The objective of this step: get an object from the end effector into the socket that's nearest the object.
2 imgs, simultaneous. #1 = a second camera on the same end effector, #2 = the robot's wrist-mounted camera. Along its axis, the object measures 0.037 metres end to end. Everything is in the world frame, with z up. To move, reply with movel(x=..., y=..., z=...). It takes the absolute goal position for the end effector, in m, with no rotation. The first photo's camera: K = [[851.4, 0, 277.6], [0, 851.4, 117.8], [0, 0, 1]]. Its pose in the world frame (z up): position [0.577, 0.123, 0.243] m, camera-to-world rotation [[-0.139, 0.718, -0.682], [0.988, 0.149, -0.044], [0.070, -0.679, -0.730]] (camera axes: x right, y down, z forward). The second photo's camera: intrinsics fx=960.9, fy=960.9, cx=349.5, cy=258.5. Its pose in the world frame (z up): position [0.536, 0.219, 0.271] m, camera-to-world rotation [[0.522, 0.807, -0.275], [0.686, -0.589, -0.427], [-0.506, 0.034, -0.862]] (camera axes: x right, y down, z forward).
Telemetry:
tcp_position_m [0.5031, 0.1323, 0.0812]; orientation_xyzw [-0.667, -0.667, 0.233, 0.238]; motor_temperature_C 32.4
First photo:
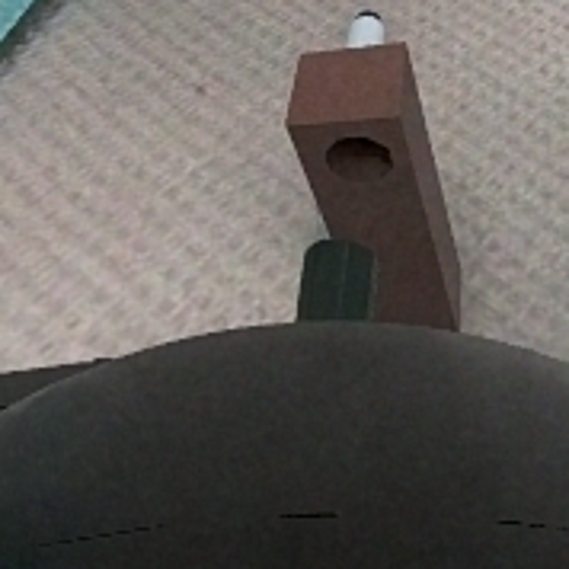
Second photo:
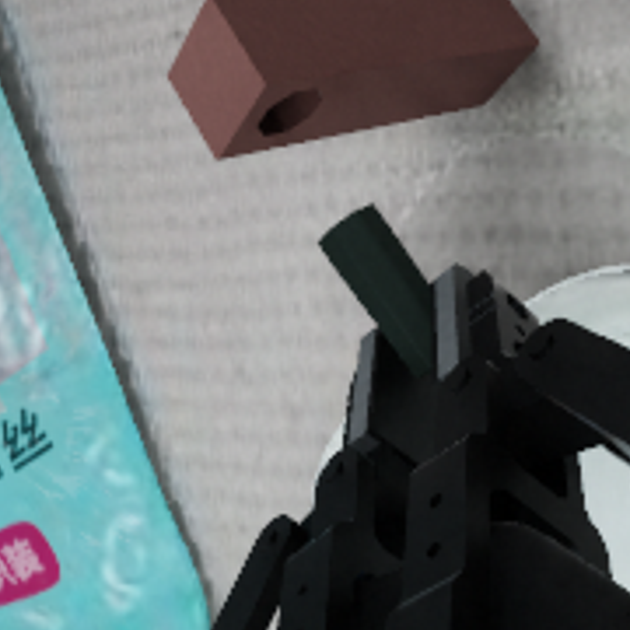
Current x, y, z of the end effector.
[0.5031, 0.1323, 0.0812]
